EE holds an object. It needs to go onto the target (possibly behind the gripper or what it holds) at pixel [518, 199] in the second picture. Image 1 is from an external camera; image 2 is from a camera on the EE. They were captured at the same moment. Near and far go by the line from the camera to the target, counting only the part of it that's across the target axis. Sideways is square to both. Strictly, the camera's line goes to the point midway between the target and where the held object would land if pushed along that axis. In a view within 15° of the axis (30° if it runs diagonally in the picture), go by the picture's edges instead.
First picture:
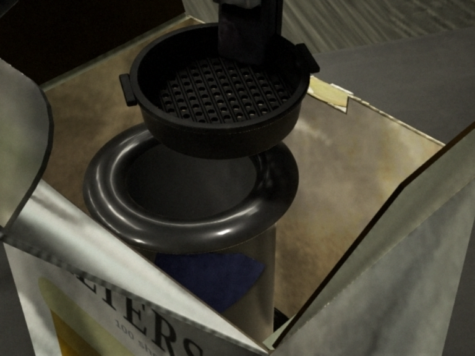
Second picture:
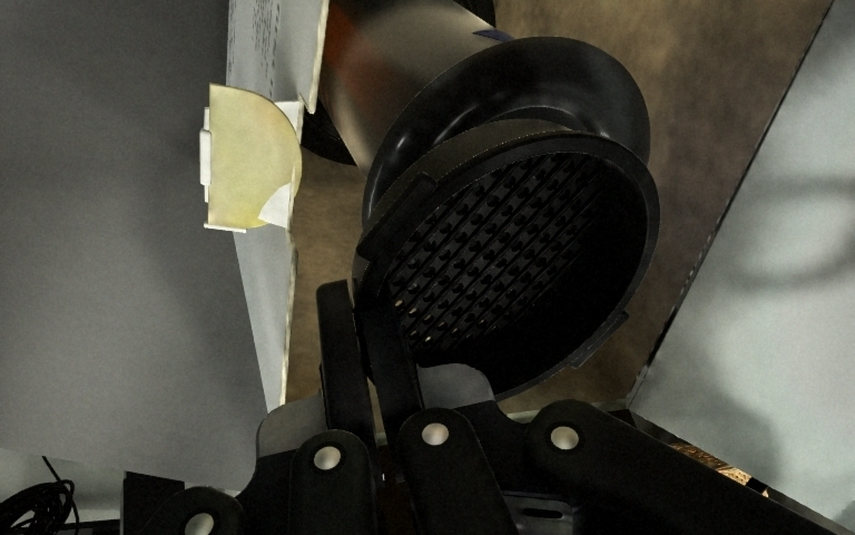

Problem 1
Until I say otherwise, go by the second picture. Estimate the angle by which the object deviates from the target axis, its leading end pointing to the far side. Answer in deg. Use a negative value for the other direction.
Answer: -1
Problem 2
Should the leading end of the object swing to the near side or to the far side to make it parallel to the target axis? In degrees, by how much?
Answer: 1° to the far side
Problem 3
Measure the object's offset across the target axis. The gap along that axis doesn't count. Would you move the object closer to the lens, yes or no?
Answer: No
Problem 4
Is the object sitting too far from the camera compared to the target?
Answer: No
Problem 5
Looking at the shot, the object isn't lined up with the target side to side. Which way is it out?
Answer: Left
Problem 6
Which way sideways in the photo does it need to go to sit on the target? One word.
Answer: right
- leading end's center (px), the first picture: (220,107)
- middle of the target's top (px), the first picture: (194,169)
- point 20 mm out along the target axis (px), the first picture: (191,127)
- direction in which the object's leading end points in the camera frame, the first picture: [0.03, 0.76, 0.65]
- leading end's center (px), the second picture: (482,248)
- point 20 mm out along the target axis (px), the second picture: (556,240)
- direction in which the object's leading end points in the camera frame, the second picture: [-0.35, -0.57, 0.74]
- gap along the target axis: 18.0 mm
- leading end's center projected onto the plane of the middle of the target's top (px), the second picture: (453,209)
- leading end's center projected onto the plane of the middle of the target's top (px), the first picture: (221,144)
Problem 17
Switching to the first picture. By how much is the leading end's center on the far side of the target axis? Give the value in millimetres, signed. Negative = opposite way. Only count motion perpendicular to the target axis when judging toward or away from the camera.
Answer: 14.4
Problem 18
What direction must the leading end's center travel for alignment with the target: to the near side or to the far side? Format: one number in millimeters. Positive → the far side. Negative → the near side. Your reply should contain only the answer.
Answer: -14.4
